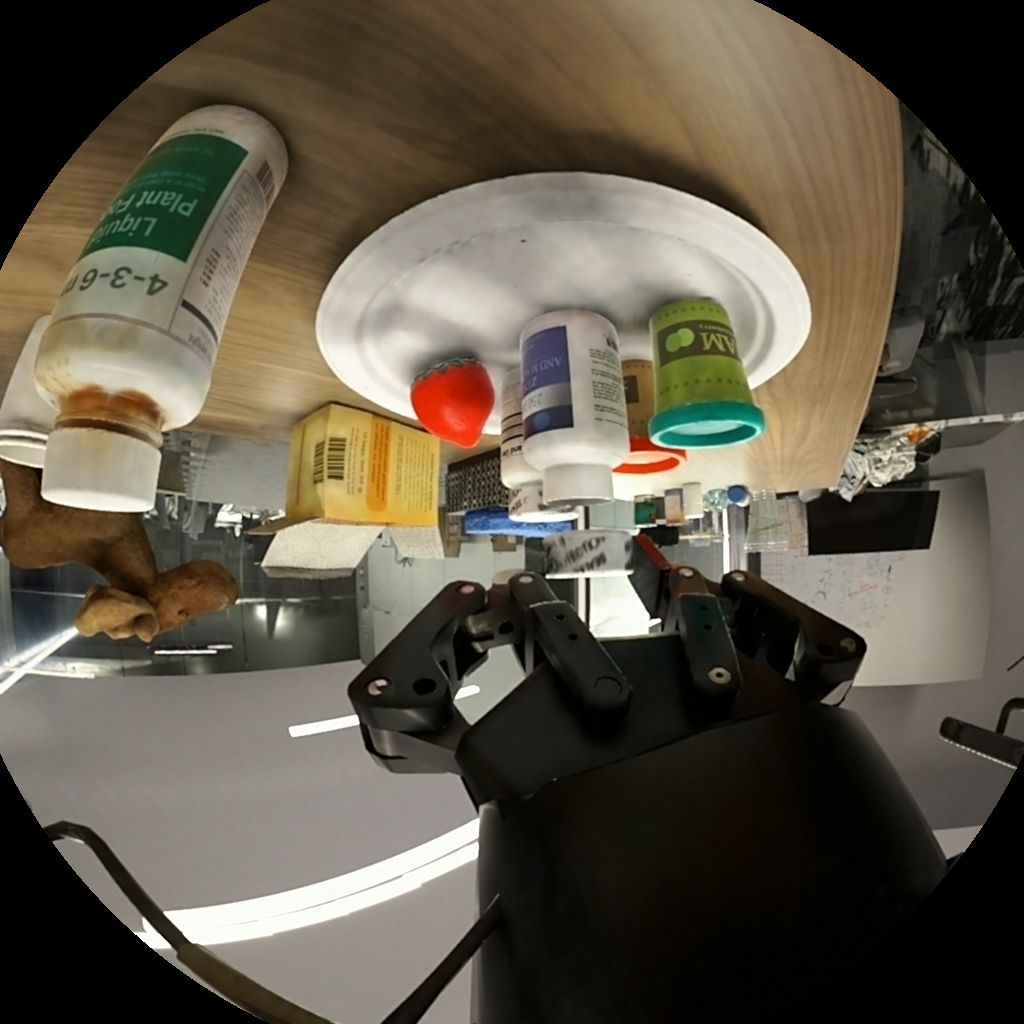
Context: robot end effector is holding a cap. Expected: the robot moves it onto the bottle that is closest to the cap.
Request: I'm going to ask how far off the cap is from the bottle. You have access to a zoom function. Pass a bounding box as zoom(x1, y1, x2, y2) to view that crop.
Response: zoom(490, 440, 650, 600)
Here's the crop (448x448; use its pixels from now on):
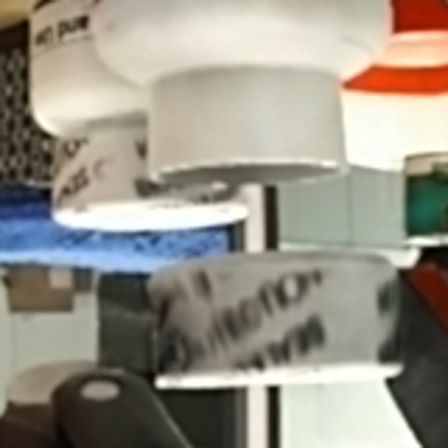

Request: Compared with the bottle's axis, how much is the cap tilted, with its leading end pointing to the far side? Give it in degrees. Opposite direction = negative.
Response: 5

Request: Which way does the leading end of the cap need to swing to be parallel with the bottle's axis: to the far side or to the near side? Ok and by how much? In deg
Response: 5° to the near side

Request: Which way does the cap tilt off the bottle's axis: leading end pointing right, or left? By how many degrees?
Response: 1° left

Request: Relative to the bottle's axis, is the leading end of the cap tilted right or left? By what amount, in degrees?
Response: 1° left

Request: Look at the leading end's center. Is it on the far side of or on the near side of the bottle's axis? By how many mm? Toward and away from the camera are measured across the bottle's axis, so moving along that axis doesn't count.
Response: Can't tell exactly from this view: somewhere between 0 mm and 15 mm to the far side. A closer look or another angle would help.

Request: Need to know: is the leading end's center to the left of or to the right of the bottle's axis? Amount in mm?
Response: 3 mm right

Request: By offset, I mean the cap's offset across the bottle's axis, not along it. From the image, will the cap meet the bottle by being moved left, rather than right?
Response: Yes

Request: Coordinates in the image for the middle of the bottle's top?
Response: (248, 174)

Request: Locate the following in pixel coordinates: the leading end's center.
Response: (271, 265)

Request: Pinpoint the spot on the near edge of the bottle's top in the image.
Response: (247, 161)

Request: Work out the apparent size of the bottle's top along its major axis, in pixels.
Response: 201

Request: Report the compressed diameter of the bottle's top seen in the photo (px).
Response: 24

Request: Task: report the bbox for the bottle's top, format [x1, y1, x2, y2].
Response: [148, 161, 349, 186]

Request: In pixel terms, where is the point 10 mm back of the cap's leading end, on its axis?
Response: (274, 330)

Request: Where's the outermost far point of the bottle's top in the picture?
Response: (249, 185)

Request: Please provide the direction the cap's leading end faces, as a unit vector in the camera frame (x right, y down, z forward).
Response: [-0.02, -0.98, 0.18]

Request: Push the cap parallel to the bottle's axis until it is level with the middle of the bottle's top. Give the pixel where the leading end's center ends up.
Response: (269, 176)

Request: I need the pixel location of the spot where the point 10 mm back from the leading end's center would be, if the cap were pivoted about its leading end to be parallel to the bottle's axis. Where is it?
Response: (273, 330)
